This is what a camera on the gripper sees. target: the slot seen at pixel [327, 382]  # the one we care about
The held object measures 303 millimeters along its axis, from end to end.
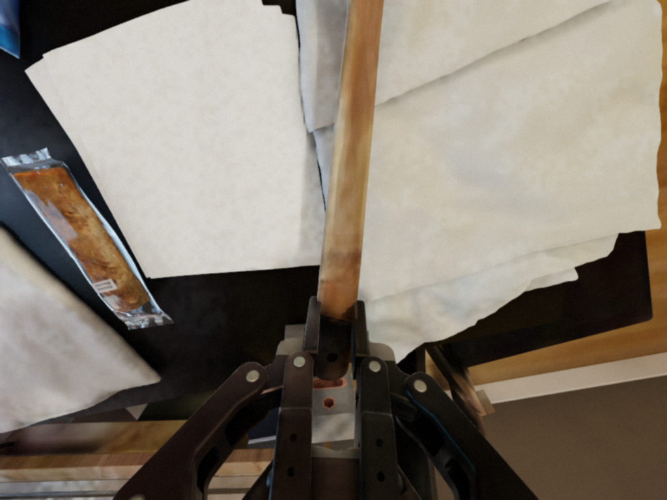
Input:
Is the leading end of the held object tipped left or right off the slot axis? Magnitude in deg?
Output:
Left, 3°
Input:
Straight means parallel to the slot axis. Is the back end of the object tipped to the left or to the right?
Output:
right
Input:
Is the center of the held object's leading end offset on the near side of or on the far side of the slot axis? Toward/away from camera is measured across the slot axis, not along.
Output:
Near side
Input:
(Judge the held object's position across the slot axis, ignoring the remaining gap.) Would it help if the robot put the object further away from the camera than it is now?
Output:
Yes
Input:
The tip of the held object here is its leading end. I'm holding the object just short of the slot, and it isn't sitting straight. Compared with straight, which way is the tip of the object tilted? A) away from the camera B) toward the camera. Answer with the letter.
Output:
B
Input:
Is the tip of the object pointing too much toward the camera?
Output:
Yes
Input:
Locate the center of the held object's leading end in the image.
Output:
(329, 376)
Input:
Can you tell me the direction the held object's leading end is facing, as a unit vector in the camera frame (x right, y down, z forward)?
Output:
[-0.07, 0.91, 0.41]
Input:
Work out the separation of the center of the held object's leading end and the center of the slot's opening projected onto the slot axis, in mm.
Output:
24.2 mm
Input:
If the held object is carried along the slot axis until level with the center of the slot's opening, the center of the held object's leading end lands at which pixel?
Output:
(329, 400)
